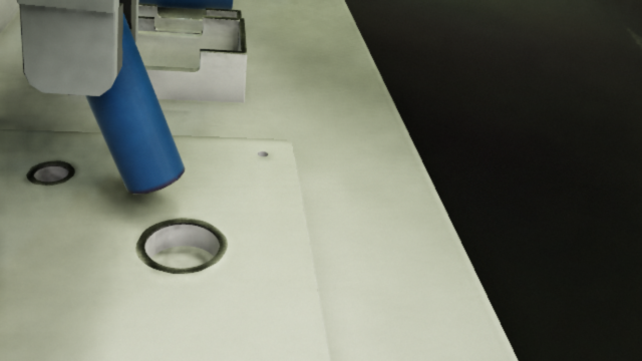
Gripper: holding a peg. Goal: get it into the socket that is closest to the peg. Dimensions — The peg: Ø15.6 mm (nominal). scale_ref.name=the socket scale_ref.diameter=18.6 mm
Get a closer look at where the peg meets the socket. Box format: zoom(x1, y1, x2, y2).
zoom(10, 70, 290, 350)
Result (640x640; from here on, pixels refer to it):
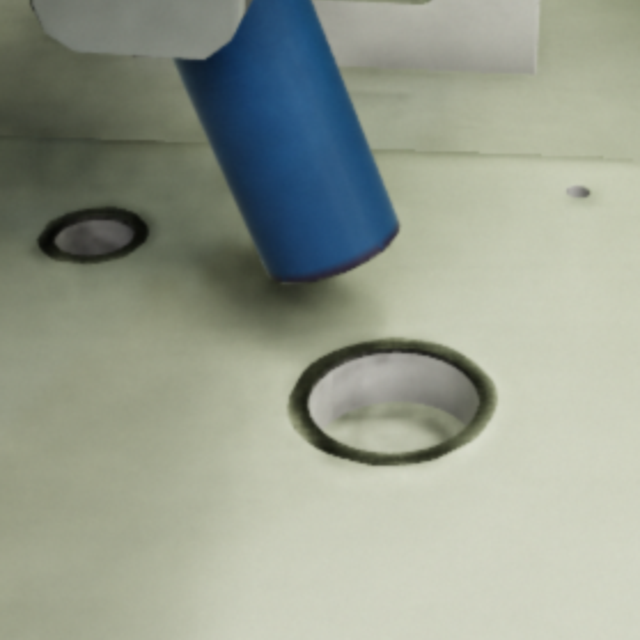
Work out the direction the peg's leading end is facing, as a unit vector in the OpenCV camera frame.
[0.26, 0.87, 0.42]
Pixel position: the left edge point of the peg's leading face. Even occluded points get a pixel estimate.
(268, 274)
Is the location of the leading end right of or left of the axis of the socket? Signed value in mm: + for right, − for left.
-6.2
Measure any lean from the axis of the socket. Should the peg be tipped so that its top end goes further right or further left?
right
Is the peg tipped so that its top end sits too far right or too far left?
left
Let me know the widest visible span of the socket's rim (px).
171 px
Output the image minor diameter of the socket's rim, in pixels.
105 px
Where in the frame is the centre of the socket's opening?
(394, 397)
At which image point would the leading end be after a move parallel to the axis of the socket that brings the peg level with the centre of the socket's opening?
(337, 329)
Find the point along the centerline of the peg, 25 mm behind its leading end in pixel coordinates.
(249, 46)
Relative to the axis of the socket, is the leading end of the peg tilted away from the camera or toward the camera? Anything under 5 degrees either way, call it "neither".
toward
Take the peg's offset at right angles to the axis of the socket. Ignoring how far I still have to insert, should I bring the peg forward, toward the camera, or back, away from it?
I should bring it forward.
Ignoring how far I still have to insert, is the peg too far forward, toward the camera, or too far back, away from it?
It's too far back.
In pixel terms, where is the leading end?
(335, 251)
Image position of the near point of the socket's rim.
(396, 453)
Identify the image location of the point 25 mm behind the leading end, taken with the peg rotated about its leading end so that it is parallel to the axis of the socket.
(329, 51)
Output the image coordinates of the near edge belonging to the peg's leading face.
(330, 279)
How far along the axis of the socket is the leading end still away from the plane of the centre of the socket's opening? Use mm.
11.0 mm
